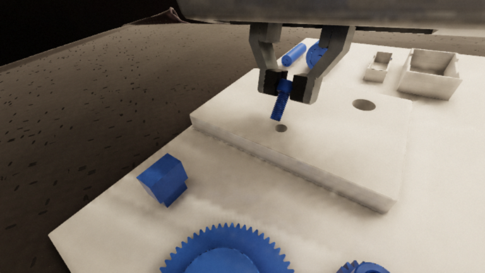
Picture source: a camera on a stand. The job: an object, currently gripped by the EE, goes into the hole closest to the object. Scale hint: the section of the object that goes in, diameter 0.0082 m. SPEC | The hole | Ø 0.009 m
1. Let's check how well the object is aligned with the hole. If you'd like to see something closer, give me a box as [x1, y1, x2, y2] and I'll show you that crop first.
[220, 50, 320, 150]
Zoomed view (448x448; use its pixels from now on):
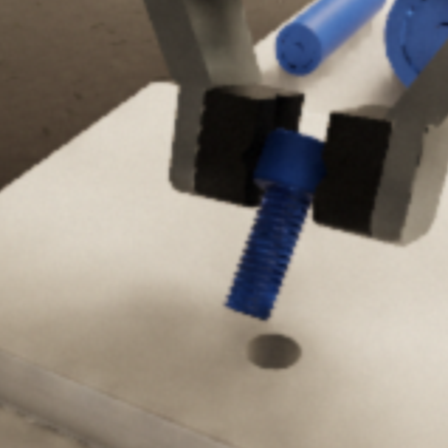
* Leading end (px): (246, 313)
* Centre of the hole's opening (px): (272, 350)
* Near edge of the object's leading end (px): (251, 315)
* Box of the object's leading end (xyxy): [222, 305, 270, 322]
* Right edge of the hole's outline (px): (300, 352)
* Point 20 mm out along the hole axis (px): (279, 247)
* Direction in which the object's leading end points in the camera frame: [-0.33, 0.94, 0.10]
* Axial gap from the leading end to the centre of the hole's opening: 5.5 mm
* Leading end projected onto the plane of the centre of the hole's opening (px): (245, 340)
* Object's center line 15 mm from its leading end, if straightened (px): (249, 234)
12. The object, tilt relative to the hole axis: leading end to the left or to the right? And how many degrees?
17° left
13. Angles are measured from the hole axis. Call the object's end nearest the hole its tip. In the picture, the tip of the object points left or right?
left
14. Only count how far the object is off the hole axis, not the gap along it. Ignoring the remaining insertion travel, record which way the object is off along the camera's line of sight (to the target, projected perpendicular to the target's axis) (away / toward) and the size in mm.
Away, 2.3 mm
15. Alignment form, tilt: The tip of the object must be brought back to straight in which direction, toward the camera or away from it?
The tip must be brought back 39° away from the camera.
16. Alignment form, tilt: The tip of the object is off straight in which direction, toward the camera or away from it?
The tip is off straight by 39° toward the camera.
